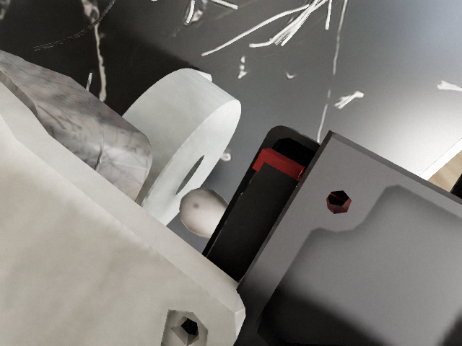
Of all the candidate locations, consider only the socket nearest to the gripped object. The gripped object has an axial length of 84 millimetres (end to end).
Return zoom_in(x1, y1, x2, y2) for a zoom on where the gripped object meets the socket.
zoom_in(120, 120, 250, 250)
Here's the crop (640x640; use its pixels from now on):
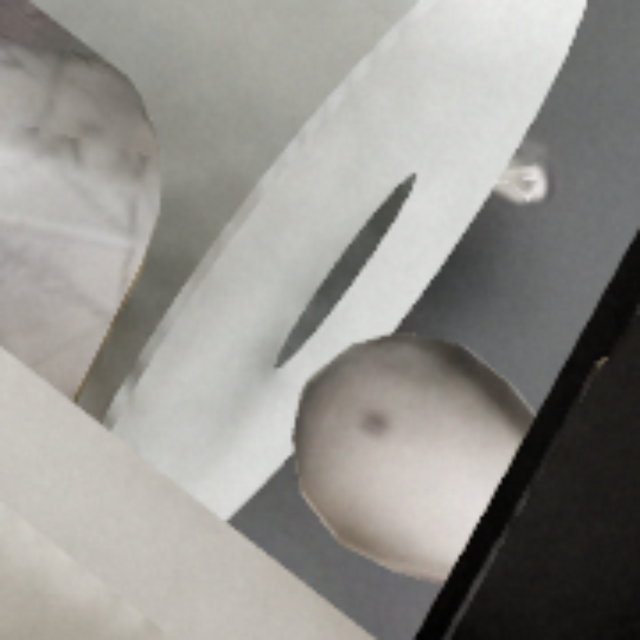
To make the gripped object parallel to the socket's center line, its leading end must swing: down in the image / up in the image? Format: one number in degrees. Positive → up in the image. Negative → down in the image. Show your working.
Leading end at (311, 385)
10 mm back along its center line: (413, 455)
If it were straight, that would be at (415, 463)
The difference has a component of 6.3 px up in the image
At about 13.3 px/mm, that's 6.3 / 13.3 = 0.5 mm
Its back end leans asin(0.5 / 10) = 3° that way, so its leading end points down in the image
Final answer: +3
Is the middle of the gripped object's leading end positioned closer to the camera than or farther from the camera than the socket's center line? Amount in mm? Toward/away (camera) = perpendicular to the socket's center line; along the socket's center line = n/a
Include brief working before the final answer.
Leading end at (311, 385), socket at (346, 271)
Gap along the axis ≈ 3.4 mm
Pushed straight in, it lands at (277, 360)
Its miss has a component of 1.3 px closer to the camera
Scale that way ≈ 2.72 px/mm
Offset = 1.3 / 2.72 = 0.5 mm
Final answer: Closer, 0.5 mm
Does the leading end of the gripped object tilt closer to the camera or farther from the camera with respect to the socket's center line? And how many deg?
Farther, 11 deg
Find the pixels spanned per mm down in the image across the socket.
12.9
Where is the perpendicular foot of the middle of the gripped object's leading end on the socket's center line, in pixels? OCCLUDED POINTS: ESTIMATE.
(380, 296)
